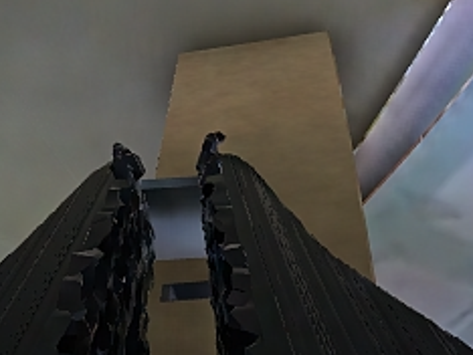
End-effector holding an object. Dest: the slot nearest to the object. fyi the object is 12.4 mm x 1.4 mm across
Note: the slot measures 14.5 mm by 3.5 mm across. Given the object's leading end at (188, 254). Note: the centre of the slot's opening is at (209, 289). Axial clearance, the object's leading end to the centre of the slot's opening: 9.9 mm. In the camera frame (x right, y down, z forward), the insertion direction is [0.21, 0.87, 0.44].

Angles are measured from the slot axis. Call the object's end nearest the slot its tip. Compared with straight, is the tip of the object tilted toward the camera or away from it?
The tip is tilted 27.0° away from the camera.
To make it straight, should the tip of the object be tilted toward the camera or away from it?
The tip should be tilted 27.0° toward the camera.
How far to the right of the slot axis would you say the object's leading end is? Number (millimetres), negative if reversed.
-1.5
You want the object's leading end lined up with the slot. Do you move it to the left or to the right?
Right
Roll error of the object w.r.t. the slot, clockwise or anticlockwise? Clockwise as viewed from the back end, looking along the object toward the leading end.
Anticlockwise
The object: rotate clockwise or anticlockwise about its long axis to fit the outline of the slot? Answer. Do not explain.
Clockwise
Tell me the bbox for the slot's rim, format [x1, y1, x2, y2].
[168, 278, 249, 299]
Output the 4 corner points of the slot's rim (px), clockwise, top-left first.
(170, 285), (249, 278), (249, 293), (168, 299)
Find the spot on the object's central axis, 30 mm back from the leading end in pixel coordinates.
(174, 185)
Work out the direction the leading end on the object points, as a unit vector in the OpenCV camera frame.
[0.03, 0.62, 0.79]
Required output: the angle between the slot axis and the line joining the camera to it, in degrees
41.1°
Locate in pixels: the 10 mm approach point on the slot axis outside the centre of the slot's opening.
(196, 253)
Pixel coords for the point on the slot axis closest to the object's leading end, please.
(196, 253)
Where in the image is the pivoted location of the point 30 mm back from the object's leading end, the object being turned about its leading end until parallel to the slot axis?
(140, 114)
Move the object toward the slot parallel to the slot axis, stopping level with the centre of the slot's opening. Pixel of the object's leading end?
(200, 290)
